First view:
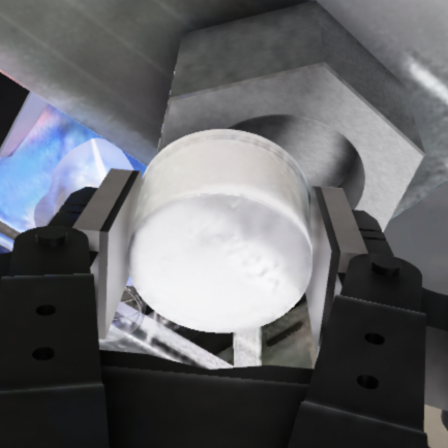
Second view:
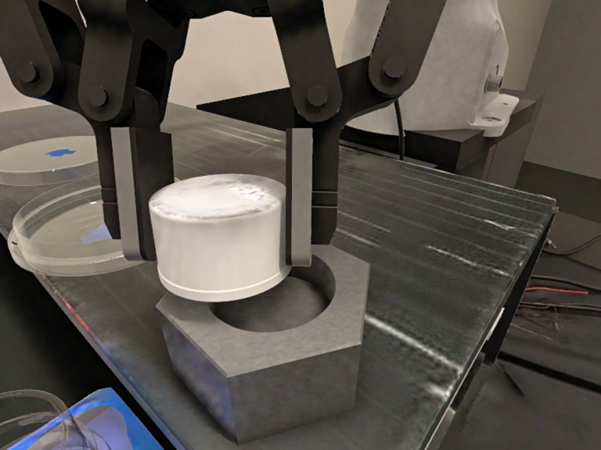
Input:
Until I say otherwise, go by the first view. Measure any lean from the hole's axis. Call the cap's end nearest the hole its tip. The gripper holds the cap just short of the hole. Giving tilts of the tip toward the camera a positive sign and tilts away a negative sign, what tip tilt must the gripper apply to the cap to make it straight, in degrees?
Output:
+6°
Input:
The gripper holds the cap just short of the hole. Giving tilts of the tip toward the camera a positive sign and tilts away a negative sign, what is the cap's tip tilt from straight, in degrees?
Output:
-6°
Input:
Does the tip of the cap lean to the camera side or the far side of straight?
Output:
It leans to the far side, by 6°.
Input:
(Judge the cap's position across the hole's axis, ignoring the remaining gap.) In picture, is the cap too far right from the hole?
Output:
No
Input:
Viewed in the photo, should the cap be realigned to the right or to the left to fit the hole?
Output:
Right
